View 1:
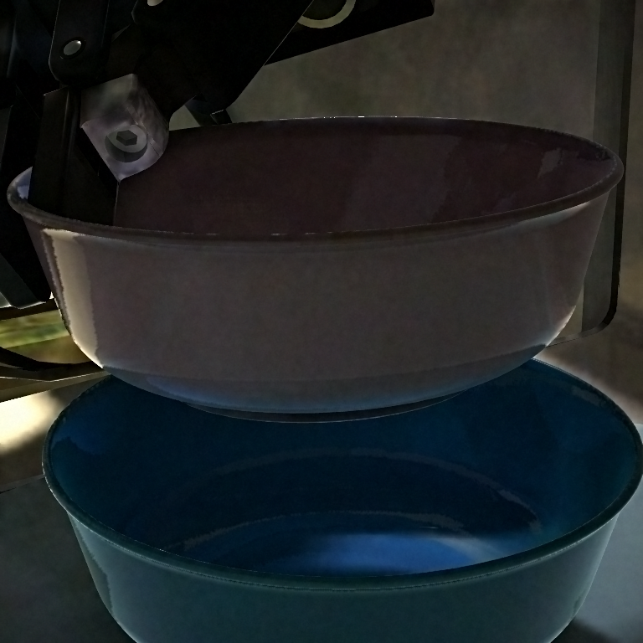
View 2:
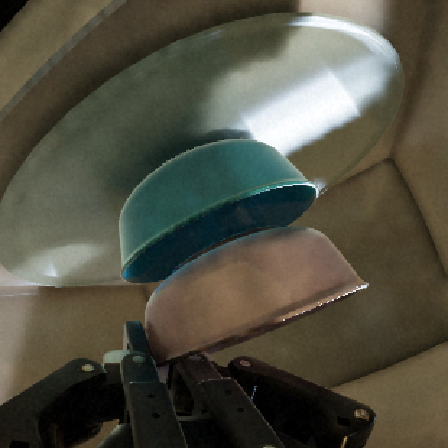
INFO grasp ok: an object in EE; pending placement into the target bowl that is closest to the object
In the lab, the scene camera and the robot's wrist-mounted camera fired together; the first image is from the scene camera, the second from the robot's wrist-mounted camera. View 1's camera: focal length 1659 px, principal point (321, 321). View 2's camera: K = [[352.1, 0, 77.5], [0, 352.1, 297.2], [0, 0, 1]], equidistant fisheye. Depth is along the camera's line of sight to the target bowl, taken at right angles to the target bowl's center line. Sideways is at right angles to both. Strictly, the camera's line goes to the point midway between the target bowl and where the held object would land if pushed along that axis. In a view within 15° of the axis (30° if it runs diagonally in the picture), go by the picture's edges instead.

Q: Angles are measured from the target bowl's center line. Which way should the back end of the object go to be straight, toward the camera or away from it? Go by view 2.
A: Away from the camera, by 5°.
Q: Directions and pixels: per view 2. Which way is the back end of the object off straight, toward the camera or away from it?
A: Toward the camera, by 5°.
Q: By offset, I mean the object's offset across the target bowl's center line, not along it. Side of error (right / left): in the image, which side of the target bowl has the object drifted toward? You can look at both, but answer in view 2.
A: Left
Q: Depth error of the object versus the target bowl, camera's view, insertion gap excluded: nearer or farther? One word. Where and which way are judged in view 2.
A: nearer
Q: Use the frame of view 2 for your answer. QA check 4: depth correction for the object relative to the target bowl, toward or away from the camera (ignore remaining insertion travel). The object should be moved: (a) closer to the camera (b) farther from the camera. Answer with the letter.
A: b
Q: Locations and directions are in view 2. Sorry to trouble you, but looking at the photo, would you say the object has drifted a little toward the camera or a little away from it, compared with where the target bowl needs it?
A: toward
